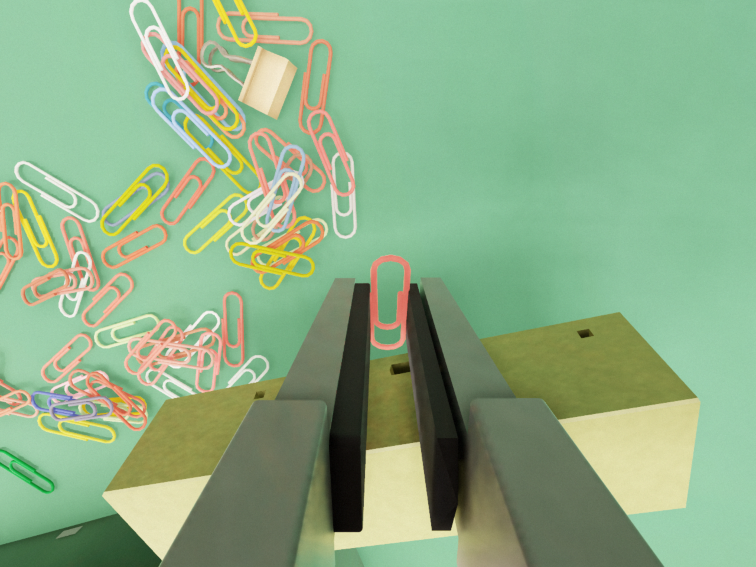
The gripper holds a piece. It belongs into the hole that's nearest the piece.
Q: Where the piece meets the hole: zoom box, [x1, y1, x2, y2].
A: [290, 230, 520, 460]
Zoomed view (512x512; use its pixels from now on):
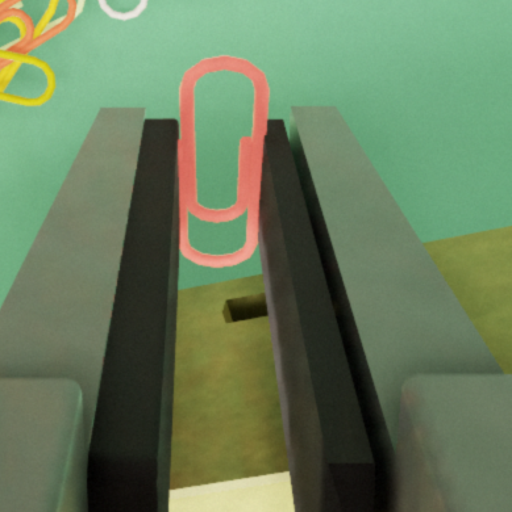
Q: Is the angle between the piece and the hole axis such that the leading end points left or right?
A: Left
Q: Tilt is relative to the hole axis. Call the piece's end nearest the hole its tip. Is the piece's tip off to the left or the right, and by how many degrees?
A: The left, 11°
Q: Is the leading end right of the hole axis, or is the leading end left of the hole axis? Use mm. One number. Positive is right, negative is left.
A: -4.3
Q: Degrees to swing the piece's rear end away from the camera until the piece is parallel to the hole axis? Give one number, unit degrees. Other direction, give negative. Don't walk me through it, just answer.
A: 19
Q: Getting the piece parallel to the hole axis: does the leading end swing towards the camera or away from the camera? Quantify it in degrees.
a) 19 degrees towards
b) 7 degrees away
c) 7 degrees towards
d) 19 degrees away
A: a
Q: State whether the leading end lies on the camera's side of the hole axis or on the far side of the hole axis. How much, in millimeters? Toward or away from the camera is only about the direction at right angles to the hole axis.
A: 0.7 mm to the far side
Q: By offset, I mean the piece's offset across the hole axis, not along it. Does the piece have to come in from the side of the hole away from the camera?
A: Yes
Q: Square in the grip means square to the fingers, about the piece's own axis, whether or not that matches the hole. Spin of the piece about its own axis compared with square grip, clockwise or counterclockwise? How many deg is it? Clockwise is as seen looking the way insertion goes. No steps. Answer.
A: 1 degree clockwise
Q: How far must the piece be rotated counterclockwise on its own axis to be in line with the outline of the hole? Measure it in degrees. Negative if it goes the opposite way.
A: 2
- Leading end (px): (216, 265)
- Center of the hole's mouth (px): (272, 302)
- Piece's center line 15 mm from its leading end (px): (218, 164)
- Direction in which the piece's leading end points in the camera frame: [0.01, 0.70, 0.71]
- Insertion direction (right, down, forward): [0.26, 0.85, 0.45]
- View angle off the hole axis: 51 degrees
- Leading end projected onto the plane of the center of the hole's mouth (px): (231, 310)
